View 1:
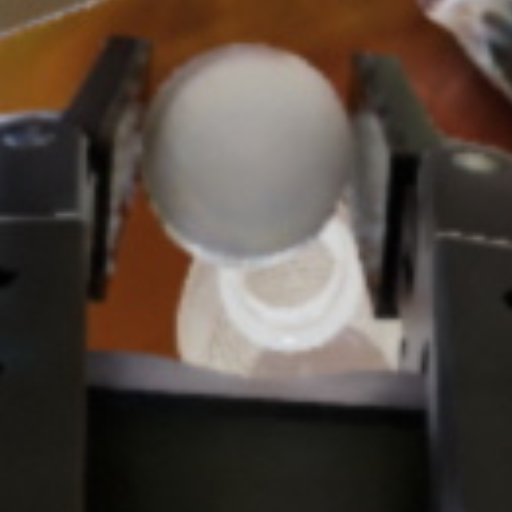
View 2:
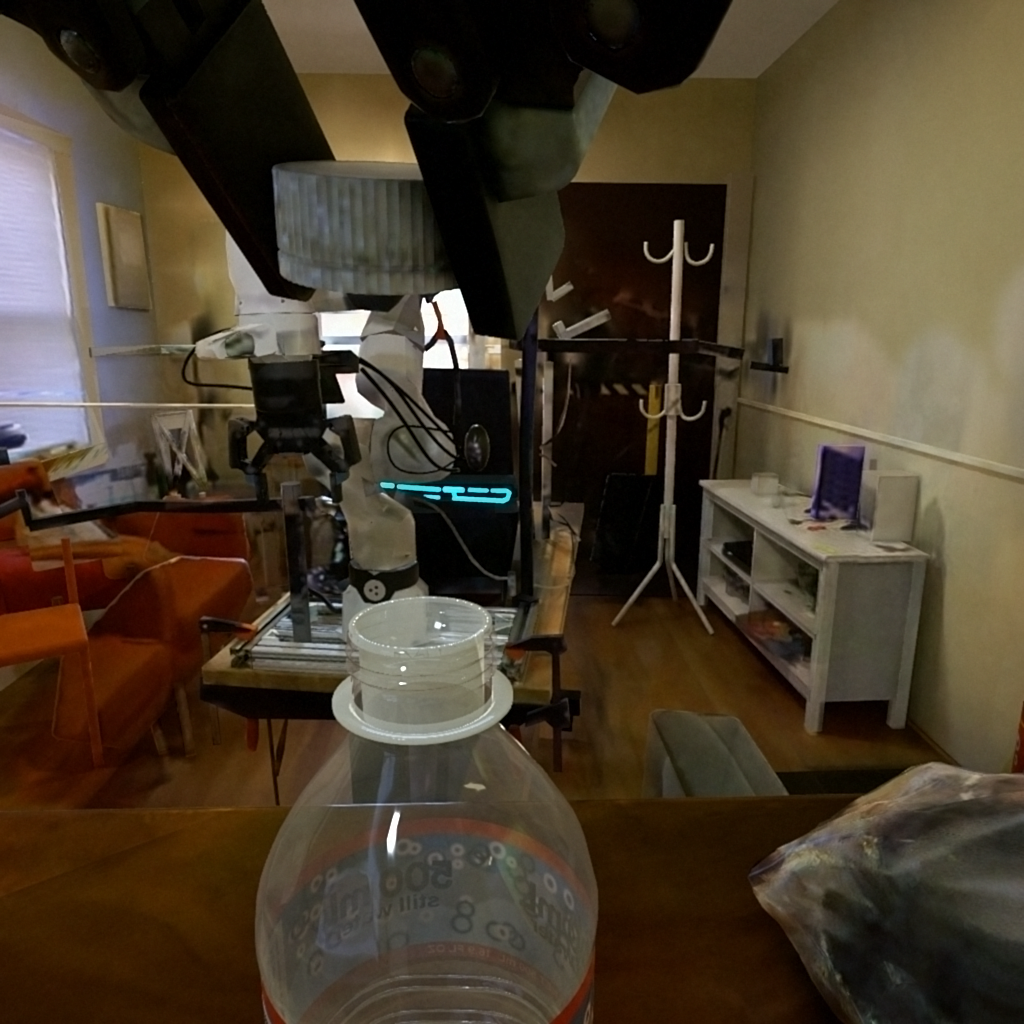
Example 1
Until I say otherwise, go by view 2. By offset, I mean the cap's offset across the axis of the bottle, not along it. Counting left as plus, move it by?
-4 mm
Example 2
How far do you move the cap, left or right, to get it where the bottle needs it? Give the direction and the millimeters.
4 mm right
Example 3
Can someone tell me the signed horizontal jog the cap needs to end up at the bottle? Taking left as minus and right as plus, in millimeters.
+4 mm
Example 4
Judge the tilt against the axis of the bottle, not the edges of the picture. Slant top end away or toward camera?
away
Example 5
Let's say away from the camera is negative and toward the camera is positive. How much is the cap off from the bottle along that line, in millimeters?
+4 mm
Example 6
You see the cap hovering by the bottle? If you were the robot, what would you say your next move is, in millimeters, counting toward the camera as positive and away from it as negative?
-4 mm
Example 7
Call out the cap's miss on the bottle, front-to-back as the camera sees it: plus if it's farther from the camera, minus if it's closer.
-4 mm
